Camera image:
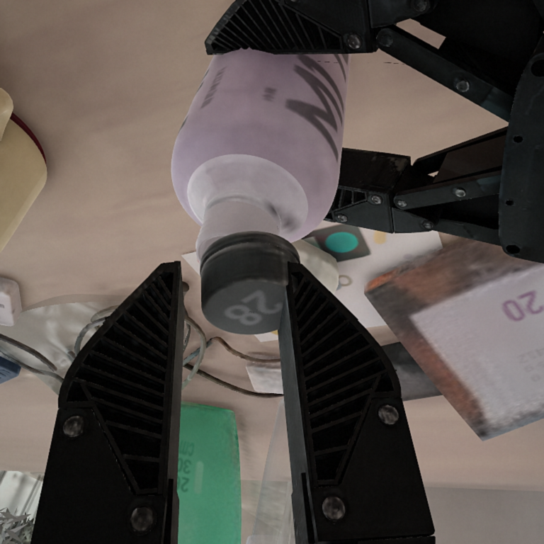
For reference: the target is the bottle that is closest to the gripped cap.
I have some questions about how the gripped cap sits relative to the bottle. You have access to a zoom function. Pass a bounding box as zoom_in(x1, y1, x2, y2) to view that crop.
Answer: zoom_in(170, 130, 400, 360)
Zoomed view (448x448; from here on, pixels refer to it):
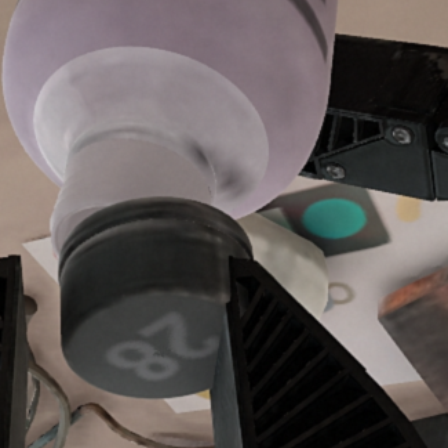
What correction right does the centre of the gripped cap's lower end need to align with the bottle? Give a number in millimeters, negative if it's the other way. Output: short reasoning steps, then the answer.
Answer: Leading end at (156, 260), bottle at (122, 251)
Gap along the axis ≈ 3.9 mm
Pushed straight on, it lands at (160, 242)
Its miss has a component of 34.9 px right
Scale that way ≈ 6.15 px/mm
Offset = 34.9 / 6.15 = 5.7 mm
Answer: -5.7
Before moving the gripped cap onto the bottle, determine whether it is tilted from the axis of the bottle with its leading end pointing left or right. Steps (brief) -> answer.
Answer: Leading end at (156, 260)
10 mm back along its center line: (159, 311)
If it were straight, that would be at (144, 310)
The difference has a component of 14.5 px right
At about 6.59 px/mm, that's 14.5 / 6.59 = 2.2 mm
Its back end leans asin(2.2 / 10) = 13° that way, so its leading end points left
Answer: Left
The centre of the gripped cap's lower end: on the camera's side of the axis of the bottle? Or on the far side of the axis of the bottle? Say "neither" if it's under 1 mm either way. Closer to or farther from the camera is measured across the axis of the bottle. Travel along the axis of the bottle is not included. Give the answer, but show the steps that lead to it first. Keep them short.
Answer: Leading end at (156, 260), bottle at (122, 251)
Gap along the axis ≈ 3.9 mm
Pushed straight on, it lands at (160, 242)
Its miss has a component of 18.5 px towards the camera
Scale that way ≈ 3.91 px/mm
Offset = 18.5 / 3.91 = 4.7 mm
Answer: Camera's side
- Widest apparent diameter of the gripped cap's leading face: 194 px
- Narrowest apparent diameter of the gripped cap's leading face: 122 px
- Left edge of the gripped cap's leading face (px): (58, 253)
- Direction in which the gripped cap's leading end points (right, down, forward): [-0.08, -0.79, 0.61]
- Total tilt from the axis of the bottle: 13 degrees
